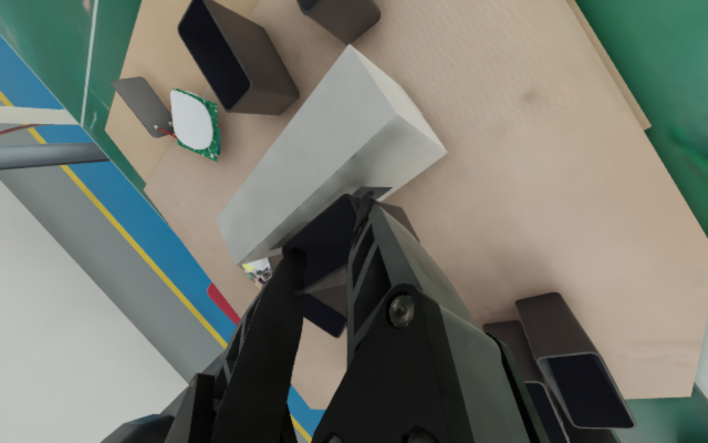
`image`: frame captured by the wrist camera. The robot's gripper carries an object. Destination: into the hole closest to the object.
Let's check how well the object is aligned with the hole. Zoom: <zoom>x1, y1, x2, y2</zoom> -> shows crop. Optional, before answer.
<zoom>200, 70, 470, 340</zoom>
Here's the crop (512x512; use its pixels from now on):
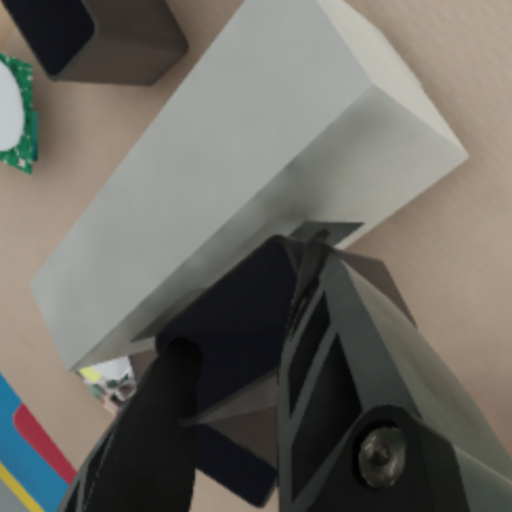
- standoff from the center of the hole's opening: 6 mm
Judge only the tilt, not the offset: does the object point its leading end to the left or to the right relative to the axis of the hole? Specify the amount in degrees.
right, 7°
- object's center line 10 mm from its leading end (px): (282, 322)
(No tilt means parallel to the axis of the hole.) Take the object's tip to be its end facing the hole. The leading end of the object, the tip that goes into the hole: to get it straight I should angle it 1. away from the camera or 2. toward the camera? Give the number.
2
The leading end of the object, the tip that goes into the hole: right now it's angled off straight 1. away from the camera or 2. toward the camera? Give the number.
1
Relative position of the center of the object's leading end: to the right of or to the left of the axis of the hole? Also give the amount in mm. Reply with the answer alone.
right, 2 mm
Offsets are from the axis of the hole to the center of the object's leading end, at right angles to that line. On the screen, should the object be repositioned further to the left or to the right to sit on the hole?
It should be repositioned further to the left.
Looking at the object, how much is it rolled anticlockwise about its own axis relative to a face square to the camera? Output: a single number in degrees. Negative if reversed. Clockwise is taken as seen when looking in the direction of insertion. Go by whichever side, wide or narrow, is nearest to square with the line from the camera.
36
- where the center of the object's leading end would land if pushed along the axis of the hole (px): (261, 275)
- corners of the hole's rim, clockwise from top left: (128, 343), (268, 220), (366, 222), (246, 312)
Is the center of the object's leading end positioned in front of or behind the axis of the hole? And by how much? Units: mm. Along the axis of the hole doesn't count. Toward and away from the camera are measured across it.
Unclear from this view: probably between 2 mm in front and 10 mm behind. A closer look or another angle would help.
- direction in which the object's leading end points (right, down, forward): [-0.37, -0.86, 0.35]
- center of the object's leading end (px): (270, 292)
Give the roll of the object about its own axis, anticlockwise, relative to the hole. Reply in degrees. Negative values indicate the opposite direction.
0
